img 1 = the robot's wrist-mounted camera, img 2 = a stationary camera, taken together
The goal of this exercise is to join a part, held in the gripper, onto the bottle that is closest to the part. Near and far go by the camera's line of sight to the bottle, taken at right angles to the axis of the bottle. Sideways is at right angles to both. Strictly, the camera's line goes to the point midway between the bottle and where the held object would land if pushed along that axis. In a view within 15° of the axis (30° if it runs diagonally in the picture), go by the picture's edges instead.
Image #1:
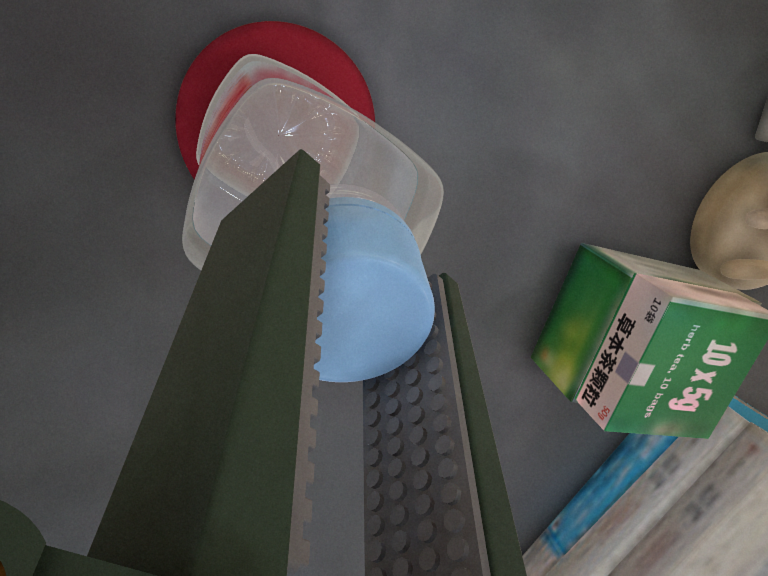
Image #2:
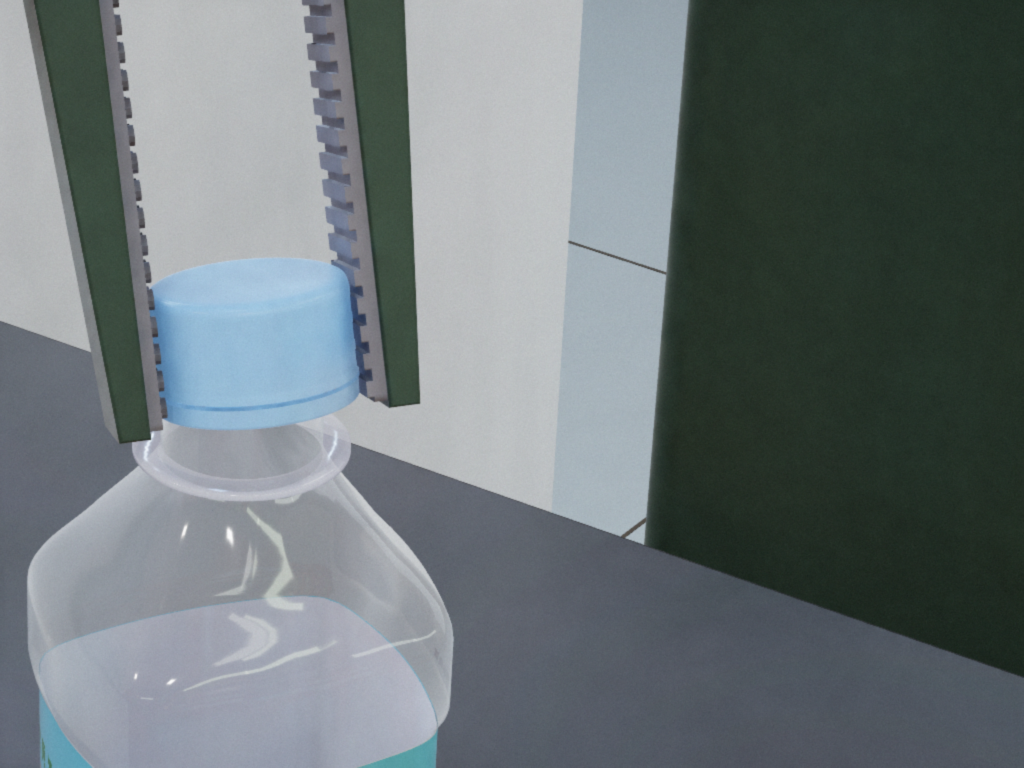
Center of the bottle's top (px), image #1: [338, 261]
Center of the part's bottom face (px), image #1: [341, 264]
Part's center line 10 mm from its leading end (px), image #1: [346, 295]
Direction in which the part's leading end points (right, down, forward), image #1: [-0.15, -0.61, 0.78]
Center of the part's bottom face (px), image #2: [257, 400]
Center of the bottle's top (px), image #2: [241, 439]
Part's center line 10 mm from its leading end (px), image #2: [251, 337]
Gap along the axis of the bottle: 7 mm
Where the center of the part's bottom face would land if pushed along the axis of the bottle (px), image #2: [256, 442]
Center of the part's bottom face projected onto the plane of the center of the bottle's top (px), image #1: [335, 251]

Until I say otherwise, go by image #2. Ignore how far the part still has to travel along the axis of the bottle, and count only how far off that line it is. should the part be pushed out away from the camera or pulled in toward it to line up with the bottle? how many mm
pushed out away from the camera, 1 mm

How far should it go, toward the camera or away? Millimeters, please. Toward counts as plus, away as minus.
-1 mm

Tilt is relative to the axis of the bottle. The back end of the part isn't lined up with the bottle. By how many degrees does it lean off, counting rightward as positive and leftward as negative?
-6.4°

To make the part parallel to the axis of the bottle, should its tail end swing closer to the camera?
Yes

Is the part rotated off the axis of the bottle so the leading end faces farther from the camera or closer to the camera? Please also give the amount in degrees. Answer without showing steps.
11.9 degrees closer
